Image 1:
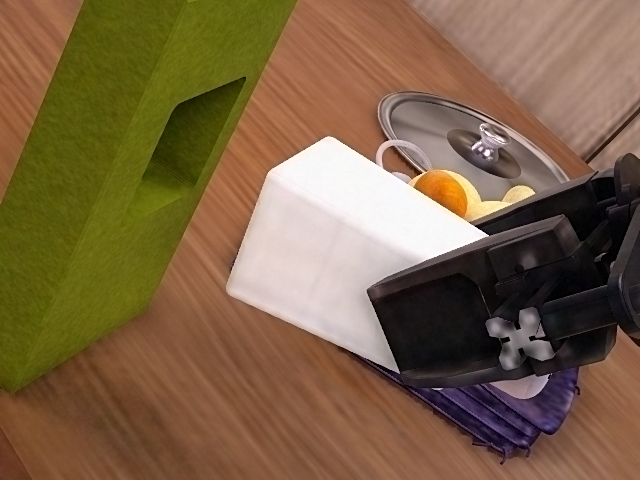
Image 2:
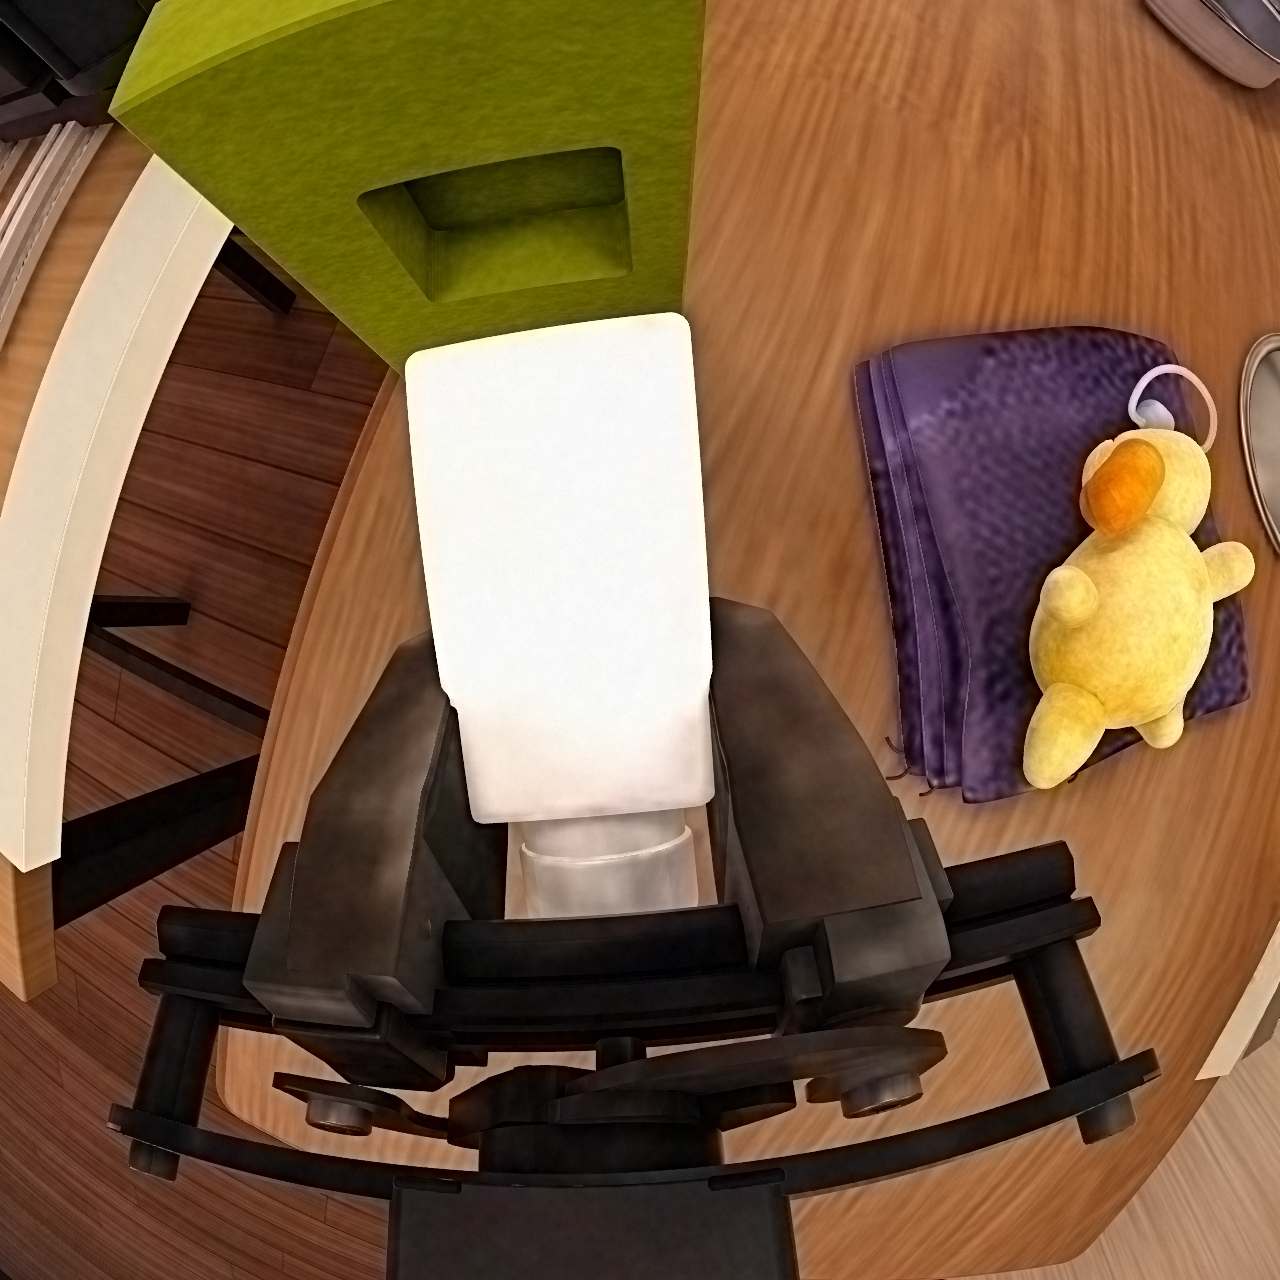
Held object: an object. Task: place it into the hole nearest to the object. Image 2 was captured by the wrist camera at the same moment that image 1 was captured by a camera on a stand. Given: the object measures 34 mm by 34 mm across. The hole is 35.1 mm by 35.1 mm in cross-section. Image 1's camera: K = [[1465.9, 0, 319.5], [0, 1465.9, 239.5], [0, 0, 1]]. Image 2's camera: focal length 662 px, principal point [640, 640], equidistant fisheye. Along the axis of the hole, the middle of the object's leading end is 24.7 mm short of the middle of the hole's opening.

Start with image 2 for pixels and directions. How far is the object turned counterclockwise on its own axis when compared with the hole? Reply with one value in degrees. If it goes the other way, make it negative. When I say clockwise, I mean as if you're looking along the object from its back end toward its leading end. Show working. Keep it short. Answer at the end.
Across its leading end, its midline runs from [444, 404] to [684, 370]
Matched to the hole, that would run from [444, 404] to [684, 370]
So it's rolled about 0°
Answer: 0

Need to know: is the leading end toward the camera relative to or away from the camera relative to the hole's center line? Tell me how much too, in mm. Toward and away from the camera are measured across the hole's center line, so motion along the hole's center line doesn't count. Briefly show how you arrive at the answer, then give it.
Image 2: leading end at [561, 385], hole at [509, 234]
Image 1: leading end at [275, 211], hole at [184, 151]
Let g be the gap along the axis, d the offset away from image 2's camera, and s the offset to the right in image 2
s ≈ 6.3 mm
In image 2 it looks 21.3 mm out along the axis: 0.83 g + 0.56 d - 0.02 s = 21.3
In image 1 it looks -0.6 mm across the axis (down is positive): 0.94 d - 0.33 s = -0.6
Solving: g = 24.8 mm, d = 1.6 mm
Answer: Away, 1.6 mm

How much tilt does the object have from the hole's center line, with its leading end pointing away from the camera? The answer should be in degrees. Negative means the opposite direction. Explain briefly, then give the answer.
If it were straight, the object would be seen about 69° from end-on
It's seen about 63° from end-on
Its back end leans 69 - 63 = 6° toward the camera, so its leading end points away from the camera
Answer: +6

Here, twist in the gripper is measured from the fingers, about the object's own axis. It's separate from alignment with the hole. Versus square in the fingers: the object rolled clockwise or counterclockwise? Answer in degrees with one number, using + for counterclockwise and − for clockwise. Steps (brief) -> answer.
Across its leading end, its midline runs from [444, 404] to [684, 370]
Square in the fingers, that would run from [443, 402] to [684, 372]
So it's rolled about 2° counterclockwise
Answer: +2
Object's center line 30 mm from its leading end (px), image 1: [385, 271]
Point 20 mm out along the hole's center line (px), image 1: [252, 198]
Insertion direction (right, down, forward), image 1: [-0.81, -0.56, 0.20]
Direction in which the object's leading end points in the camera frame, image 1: [-0.85, -0.46, 0.24]
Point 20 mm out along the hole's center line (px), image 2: [514, 353]
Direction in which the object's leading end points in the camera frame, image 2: [-0.10, -0.99, 0.08]
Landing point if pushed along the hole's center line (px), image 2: [552, 237]
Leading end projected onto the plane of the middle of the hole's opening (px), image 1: [192, 153]

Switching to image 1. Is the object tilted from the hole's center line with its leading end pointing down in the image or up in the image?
Down

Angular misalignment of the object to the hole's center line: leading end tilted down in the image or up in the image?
Down
